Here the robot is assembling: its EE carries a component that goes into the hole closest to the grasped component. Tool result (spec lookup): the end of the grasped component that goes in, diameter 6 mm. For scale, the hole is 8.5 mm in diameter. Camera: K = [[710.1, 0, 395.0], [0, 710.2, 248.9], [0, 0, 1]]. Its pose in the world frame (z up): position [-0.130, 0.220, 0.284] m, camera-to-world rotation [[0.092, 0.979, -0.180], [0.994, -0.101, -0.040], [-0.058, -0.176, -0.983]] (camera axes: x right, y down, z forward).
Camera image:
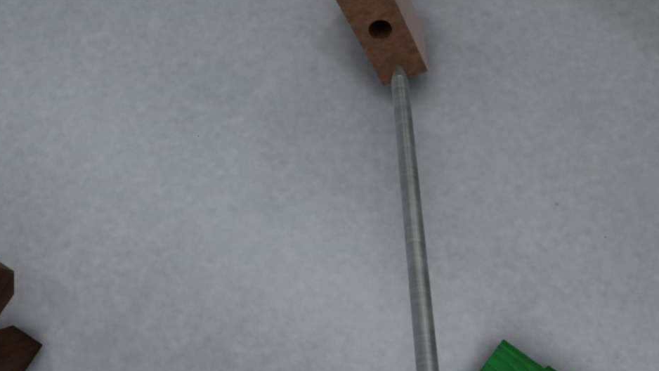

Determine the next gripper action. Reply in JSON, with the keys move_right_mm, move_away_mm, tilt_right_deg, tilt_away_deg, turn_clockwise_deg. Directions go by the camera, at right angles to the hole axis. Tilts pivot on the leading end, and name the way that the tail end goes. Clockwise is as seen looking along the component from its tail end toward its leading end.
{"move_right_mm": -5.3, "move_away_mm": -3.4, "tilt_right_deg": 0, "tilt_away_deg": 0, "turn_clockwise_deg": 0}
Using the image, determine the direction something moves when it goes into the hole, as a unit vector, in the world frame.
[-0.92, 0.00, -0.39]
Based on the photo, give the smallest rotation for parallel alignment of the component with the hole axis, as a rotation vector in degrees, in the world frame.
[0, 0, 0]
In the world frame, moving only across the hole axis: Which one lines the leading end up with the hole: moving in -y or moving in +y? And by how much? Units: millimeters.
-y, 5.2 mm
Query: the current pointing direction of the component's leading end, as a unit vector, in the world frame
[-0.92, 0.00, -0.40]
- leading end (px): [398, 67]
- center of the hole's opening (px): [380, 29]
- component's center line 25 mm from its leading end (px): [403, 119]
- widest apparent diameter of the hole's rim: 23 px
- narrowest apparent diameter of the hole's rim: 19 px
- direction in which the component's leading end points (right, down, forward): [-0.06, -0.83, 0.55]
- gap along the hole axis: 17.1 mm
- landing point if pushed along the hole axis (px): [395, 35]
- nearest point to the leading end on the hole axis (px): [382, 61]
